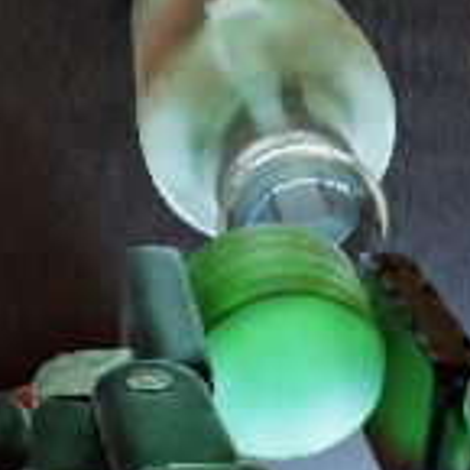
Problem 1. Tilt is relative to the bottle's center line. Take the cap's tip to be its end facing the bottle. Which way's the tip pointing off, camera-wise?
Toward the camera.
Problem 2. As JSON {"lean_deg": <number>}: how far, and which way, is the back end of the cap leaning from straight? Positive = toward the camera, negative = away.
{"lean_deg": -6.0}
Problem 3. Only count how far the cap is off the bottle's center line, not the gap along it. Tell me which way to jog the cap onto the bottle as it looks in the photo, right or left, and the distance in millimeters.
Right, 8.6 millimeters
